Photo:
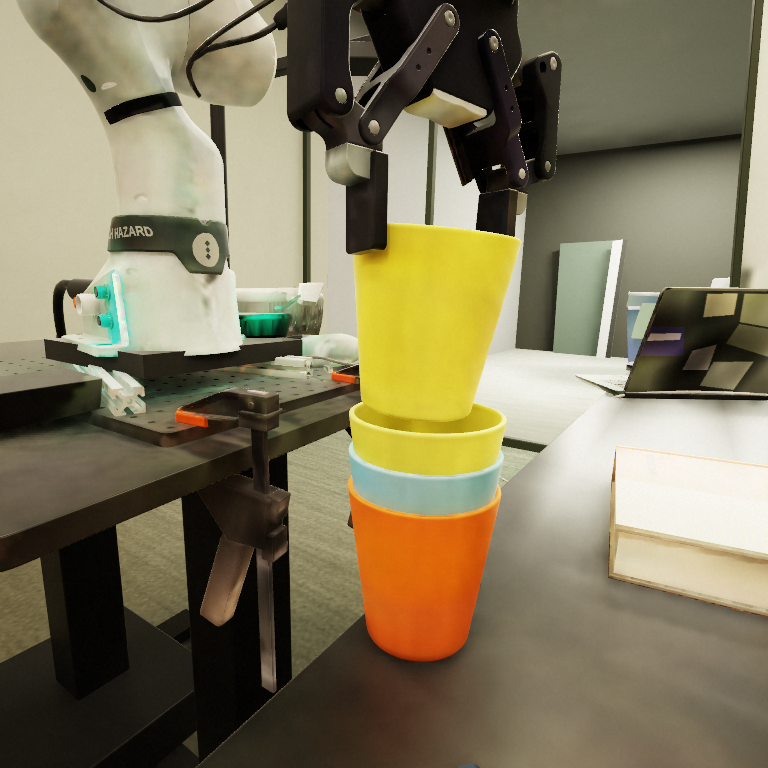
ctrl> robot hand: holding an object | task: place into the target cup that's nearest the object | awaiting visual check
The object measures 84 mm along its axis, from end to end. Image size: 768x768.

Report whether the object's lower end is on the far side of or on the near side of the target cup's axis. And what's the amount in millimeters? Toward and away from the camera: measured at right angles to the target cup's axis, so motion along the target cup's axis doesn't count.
Far side, 1 mm
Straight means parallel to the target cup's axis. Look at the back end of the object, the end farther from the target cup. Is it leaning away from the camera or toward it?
Toward it
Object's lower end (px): [415, 405]
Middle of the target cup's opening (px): [426, 412]
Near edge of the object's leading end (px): [413, 421]
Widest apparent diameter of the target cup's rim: 147 px
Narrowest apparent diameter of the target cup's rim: 36 px
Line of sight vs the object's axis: 75 deg
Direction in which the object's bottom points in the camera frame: [-0.10, 0.97, 0.23]
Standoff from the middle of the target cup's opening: 3 mm
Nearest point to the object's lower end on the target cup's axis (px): [427, 406]
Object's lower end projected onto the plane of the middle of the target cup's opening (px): [415, 411]
